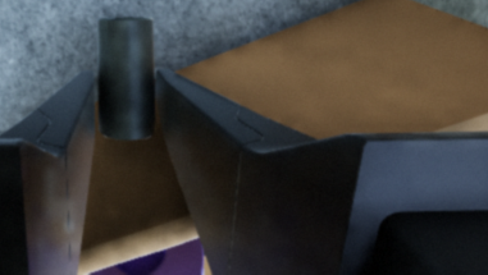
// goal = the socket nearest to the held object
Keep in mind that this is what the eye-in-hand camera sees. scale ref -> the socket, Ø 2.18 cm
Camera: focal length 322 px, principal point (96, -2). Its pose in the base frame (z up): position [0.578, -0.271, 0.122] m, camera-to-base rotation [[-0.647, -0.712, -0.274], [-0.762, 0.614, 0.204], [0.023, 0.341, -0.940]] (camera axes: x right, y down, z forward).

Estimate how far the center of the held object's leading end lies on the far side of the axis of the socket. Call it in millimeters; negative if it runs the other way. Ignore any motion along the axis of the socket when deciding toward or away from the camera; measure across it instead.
-0.3
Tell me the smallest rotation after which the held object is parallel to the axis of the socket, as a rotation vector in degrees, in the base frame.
[-12, -18, 6]
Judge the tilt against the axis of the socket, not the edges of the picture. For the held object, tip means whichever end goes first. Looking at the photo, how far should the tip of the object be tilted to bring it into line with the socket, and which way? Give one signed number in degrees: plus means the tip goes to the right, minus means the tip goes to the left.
4.6°
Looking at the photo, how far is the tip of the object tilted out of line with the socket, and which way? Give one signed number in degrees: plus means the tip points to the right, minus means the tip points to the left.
-4.6°
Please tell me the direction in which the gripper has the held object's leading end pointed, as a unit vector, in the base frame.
[-0.71, 0.60, 0.38]
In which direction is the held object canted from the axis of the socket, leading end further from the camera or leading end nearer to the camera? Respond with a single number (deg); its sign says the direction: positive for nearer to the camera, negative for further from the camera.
22.5
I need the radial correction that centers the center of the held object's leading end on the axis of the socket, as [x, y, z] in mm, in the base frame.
[0.3, 0.4, -0.3]
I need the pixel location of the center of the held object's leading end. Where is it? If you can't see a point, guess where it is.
(126, 130)
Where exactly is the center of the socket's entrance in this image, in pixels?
(136, 242)
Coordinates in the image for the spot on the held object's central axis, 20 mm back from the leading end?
(125, 67)
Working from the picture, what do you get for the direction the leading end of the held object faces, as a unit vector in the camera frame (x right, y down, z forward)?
[0.01, 1.00, -0.04]
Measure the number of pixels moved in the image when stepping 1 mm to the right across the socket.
2.7
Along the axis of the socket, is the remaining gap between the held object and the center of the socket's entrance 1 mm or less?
no
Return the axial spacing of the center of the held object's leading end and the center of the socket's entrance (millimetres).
52.9
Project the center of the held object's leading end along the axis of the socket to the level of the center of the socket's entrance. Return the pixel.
(137, 243)
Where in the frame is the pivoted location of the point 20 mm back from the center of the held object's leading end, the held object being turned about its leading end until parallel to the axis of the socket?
(121, 77)
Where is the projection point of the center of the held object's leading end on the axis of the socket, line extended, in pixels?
(125, 130)
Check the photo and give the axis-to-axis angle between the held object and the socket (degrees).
22.9
